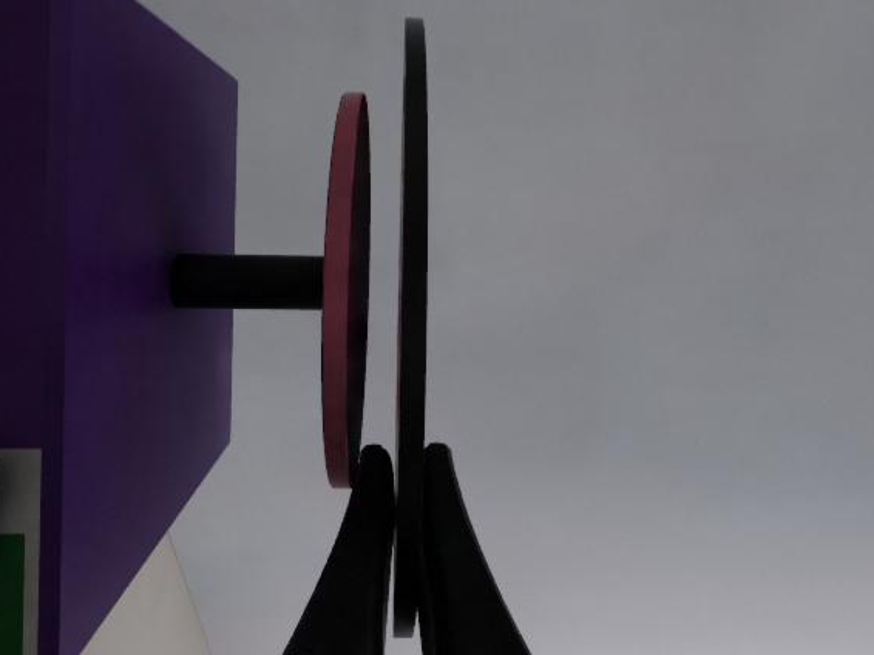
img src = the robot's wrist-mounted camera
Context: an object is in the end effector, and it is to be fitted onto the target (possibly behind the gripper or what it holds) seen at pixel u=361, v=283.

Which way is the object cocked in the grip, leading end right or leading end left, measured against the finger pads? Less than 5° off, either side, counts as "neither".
Left
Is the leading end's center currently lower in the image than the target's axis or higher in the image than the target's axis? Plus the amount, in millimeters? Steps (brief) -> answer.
Leading end at (399, 305), target at (361, 283)
Gap along the axis ≈ 8.6 mm
Pushed straight on, it lands at (367, 305)
Its miss has a component of 21.3 px down in the image
Scale that way ≈ 4.09 px/mm
Offset = 21.3 / 4.09 = 5.2 mm
Final answer: Lower, 5.2 mm
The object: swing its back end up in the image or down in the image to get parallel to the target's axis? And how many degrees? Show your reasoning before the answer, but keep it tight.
Leading end at (399, 305)
10 mm back along its center line: (435, 306)
If it were straight, that would be at (435, 306)
The difference has a component of 0.1 px up in the image
At about 3.71 px/mm, that's 0.1 / 3.71 = 0.0 mm
Its back end leans asin(0.0 / 10) = 0° that way
Final answer: 0°
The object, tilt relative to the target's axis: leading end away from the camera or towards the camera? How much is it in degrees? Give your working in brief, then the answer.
If it were straight, the object would be seen about 90° from end-on
It's seen about 90° from end-on
Its back end leans 90 - 90 = 0°
Final answer: 0°
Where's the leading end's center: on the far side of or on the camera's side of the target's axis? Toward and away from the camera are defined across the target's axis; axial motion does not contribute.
Far side
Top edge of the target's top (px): (367, 100)
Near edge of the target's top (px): (348, 278)
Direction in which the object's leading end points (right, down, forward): [-1.00, -0.02, -0.06]
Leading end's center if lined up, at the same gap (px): (400, 284)
